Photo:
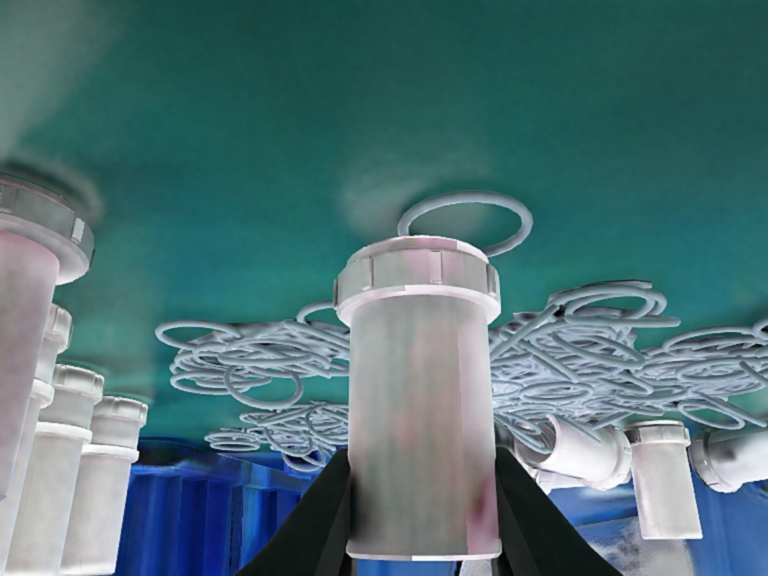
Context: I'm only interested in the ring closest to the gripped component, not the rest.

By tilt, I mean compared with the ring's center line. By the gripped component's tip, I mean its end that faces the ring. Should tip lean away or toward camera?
away

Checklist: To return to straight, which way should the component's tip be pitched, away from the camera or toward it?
The tip should be pitched 2° away from the camera.

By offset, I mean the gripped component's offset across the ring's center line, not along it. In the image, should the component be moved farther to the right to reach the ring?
Yes

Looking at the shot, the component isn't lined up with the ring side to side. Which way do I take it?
Right

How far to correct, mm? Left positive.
-8.9 mm

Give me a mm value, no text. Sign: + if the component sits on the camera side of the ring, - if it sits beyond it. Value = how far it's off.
-5.5

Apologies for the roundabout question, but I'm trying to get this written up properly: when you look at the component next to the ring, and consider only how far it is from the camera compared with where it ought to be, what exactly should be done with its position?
Move it closer to the camera
